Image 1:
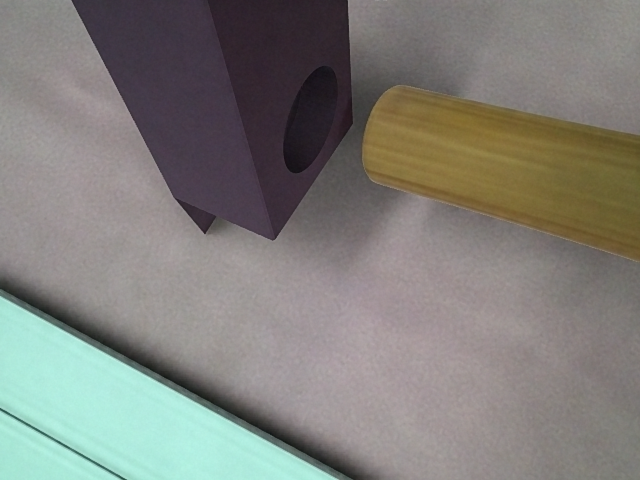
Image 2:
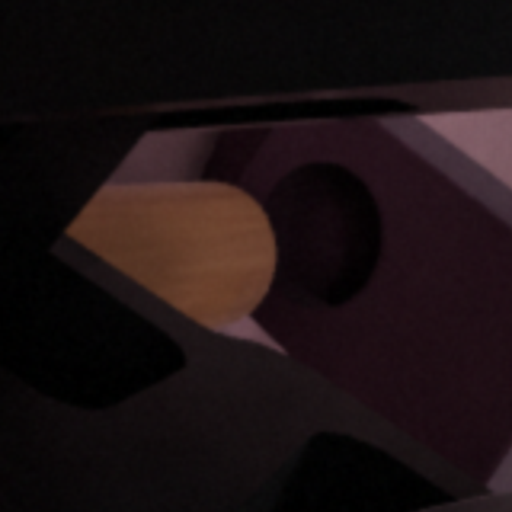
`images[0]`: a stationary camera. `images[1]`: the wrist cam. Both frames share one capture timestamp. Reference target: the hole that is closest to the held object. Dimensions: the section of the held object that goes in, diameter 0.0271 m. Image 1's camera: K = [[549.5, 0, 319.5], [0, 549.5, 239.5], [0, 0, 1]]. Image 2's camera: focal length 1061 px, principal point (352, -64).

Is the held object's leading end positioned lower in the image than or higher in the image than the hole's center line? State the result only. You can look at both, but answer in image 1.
Higher
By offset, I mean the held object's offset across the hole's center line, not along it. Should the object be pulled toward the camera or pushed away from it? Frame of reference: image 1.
pulled
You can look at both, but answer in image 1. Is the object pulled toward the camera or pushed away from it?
pushed
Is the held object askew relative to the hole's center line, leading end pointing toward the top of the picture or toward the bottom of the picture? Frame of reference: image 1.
Down
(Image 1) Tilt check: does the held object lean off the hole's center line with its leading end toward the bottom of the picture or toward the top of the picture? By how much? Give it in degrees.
4° down
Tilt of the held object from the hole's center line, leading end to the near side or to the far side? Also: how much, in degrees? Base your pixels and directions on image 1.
12° to the far side
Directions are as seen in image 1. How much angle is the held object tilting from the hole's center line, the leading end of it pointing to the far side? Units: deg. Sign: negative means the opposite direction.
12
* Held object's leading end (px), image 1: (385, 134)
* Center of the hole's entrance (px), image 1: (312, 121)
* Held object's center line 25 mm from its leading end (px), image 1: (471, 156)
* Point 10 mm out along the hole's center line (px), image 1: (346, 133)
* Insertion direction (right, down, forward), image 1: [-0.87, -0.37, 0.31]
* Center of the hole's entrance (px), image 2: (318, 234)
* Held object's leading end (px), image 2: (213, 253)
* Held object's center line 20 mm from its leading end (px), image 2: (168, 260)
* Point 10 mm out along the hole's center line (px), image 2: (292, 233)
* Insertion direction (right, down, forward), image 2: [0.46, 0.25, 0.85]
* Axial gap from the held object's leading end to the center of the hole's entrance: 15.8 mm
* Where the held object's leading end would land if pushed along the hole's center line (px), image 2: (256, 253)
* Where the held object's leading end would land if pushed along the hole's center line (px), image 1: (335, 116)
